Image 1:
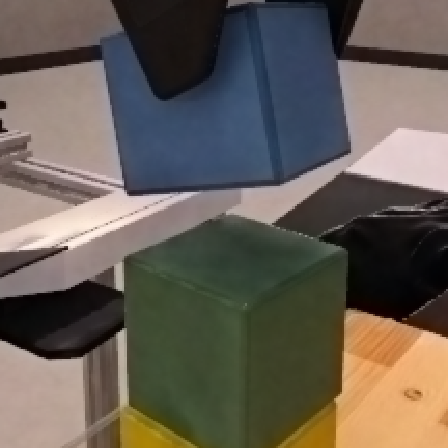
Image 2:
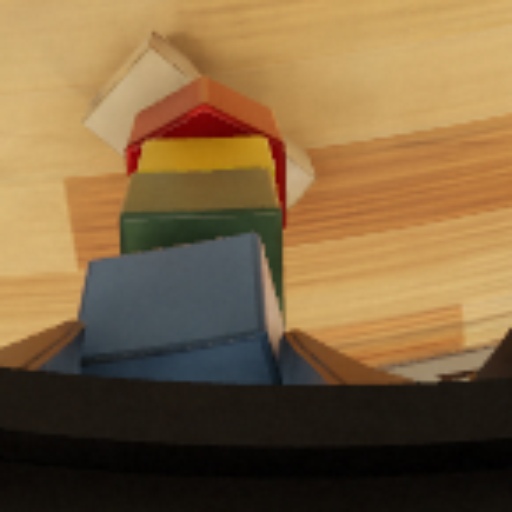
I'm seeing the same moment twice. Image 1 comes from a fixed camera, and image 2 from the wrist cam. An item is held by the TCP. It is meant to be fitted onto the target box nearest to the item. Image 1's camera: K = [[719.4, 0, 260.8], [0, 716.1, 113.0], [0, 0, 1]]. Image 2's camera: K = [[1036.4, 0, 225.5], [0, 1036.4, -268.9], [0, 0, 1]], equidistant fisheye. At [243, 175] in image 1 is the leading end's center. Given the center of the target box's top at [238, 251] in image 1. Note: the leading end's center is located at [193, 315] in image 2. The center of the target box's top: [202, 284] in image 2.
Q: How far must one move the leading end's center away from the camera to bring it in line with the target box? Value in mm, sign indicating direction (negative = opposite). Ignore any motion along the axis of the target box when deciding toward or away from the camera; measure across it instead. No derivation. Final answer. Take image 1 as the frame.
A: -1.5
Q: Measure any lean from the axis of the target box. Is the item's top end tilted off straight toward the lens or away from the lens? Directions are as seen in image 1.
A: Away from the lens, 10 degrees.
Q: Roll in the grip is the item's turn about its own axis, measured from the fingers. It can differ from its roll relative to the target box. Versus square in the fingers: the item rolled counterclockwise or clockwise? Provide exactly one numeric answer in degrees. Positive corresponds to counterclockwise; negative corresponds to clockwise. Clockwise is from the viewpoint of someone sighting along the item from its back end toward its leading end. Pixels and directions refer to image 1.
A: +16
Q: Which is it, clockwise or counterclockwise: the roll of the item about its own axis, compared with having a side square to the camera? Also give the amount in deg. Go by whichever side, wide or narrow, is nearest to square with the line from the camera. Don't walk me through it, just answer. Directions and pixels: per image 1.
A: Clockwise, 32°
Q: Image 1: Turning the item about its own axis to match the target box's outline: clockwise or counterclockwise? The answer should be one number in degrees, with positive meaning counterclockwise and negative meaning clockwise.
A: -11
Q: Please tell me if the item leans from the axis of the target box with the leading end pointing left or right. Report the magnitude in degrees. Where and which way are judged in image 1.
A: Right, 10°
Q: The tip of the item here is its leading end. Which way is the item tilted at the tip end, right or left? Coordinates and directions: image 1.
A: Right
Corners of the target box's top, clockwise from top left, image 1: [122, 254], [233, 210], [351, 247], [245, 306]
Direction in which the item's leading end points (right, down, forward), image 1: [0.16, 0.99, 0.05]
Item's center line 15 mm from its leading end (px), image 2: [192, 371]
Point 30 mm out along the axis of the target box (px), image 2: [203, 353]
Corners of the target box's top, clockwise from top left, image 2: [117, 213], [281, 209], [284, 349], [125, 354]
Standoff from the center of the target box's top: 13.7 mm
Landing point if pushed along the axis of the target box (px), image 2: [193, 286]
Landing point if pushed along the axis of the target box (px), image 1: [242, 247]
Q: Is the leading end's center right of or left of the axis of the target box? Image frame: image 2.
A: Left
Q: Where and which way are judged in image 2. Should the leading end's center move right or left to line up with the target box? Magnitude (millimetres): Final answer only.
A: Right, 1.6 mm
